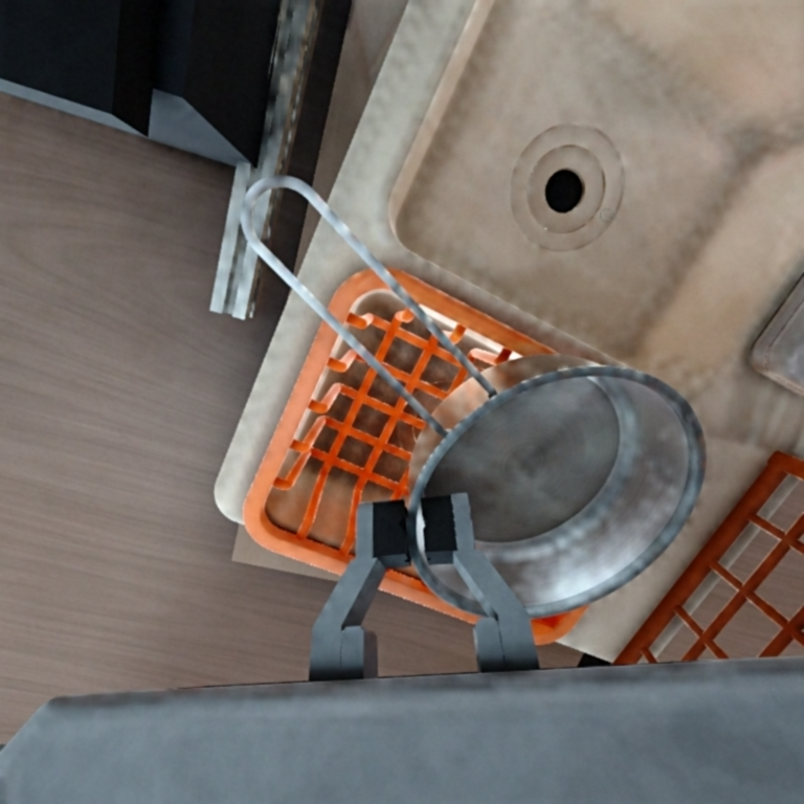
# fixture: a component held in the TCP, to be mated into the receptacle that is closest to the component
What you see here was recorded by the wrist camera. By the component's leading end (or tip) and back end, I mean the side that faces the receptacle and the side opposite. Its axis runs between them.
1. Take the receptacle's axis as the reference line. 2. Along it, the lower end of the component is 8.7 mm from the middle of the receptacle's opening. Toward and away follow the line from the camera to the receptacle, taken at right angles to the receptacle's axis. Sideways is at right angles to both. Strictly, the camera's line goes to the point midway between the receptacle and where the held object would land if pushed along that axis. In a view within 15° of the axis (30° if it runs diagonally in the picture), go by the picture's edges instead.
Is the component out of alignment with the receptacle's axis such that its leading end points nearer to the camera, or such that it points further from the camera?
Nearer
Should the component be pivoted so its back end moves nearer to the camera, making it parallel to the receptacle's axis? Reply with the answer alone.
Yes
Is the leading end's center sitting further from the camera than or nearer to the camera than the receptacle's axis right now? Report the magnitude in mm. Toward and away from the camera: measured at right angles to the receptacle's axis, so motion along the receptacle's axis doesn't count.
Nearer, 3.0 mm
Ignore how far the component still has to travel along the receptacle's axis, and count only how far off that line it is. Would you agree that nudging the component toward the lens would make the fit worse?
Yes
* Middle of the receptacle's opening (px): (472, 485)
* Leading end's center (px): (522, 462)
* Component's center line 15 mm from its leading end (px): (540, 486)
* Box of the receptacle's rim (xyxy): [251, 274, 694, 640]
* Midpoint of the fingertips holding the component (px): (413, 499)
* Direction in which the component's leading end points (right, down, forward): [-0.15, -0.42, 0.90]
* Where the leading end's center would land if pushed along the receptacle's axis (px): (514, 453)
